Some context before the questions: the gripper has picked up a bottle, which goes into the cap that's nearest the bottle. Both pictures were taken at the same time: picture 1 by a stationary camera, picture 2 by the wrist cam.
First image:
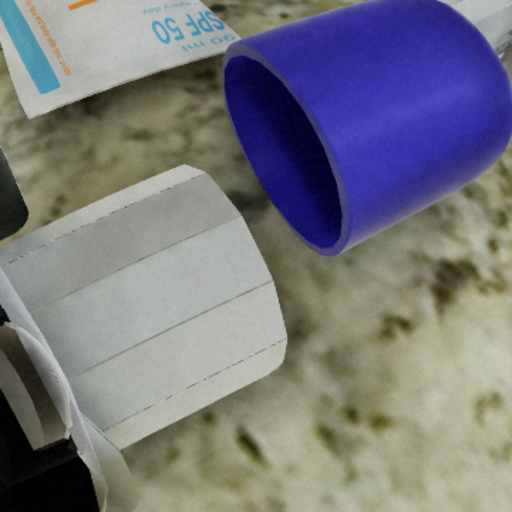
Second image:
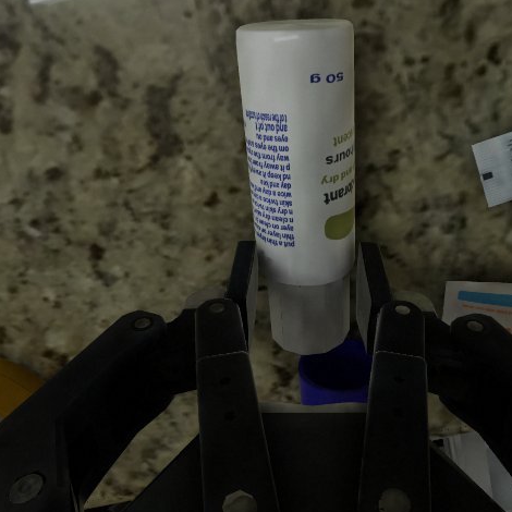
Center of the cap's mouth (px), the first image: (279, 153)
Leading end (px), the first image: (227, 268)
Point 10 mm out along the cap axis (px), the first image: (223, 179)
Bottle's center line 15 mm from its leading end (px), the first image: (134, 312)
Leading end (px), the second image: (309, 326)
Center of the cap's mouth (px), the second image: (341, 362)
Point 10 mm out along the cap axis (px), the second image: (341, 342)
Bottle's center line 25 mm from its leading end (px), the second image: (307, 276)
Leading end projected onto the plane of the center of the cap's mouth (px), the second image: (311, 360)
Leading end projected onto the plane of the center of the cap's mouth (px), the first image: (324, 219)

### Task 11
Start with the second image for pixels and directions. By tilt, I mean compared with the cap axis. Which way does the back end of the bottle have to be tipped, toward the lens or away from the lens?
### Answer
Away from the lens

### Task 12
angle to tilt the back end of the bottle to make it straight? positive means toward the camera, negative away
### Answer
-7°

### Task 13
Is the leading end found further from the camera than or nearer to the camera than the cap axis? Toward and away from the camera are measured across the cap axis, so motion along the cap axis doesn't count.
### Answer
Further
